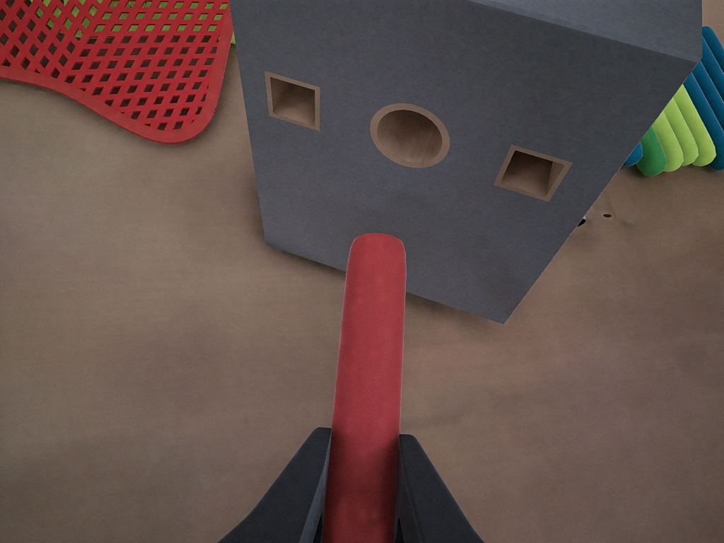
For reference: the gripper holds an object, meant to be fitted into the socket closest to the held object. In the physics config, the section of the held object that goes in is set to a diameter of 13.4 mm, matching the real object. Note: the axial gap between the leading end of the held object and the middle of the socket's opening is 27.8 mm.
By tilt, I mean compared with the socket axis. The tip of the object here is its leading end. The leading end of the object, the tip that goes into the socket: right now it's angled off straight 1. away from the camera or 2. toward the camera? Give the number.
2
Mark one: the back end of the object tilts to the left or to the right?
right
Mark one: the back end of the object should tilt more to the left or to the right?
left
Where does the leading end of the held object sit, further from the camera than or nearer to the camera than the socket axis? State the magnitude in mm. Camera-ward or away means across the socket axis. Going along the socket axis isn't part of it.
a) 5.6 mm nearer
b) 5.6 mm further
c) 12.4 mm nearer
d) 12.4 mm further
b
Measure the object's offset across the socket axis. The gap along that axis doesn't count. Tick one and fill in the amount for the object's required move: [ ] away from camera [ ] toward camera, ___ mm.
Toward camera, 5.6 mm
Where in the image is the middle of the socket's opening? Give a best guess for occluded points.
(409, 137)
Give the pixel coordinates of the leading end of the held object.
(378, 242)
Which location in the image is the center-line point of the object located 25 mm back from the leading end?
(370, 352)
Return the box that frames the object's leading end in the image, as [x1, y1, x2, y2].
[351, 231, 405, 252]
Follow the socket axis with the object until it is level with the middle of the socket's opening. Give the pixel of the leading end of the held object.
(412, 156)
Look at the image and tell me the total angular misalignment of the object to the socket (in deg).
19°
